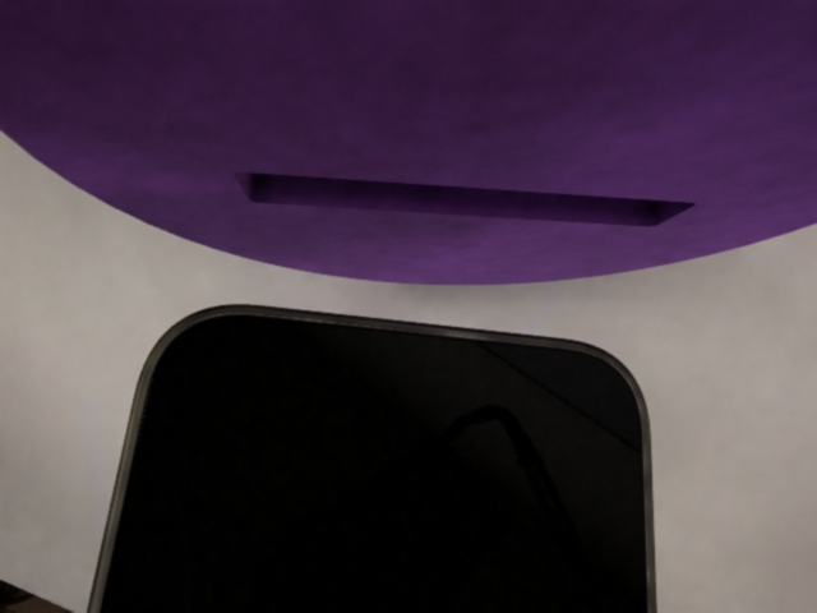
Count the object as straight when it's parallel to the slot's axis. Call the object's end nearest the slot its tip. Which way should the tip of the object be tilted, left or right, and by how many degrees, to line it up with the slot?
Left, 3 degrees
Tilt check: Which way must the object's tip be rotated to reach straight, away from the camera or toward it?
The tip must be rotated 3° toward the camera.
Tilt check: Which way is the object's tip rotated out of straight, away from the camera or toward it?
The tip is rotated 3° away from the camera.
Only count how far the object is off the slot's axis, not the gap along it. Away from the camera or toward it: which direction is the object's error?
Toward the camera.
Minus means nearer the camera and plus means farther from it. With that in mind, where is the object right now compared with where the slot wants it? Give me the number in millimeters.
-4 mm
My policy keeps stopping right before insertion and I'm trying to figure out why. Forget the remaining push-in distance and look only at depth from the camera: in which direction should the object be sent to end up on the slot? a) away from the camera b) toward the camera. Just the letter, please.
a
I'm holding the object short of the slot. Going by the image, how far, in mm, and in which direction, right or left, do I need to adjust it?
9 mm, right
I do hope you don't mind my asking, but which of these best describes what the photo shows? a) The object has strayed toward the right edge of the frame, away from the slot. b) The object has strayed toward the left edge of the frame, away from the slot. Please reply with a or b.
b
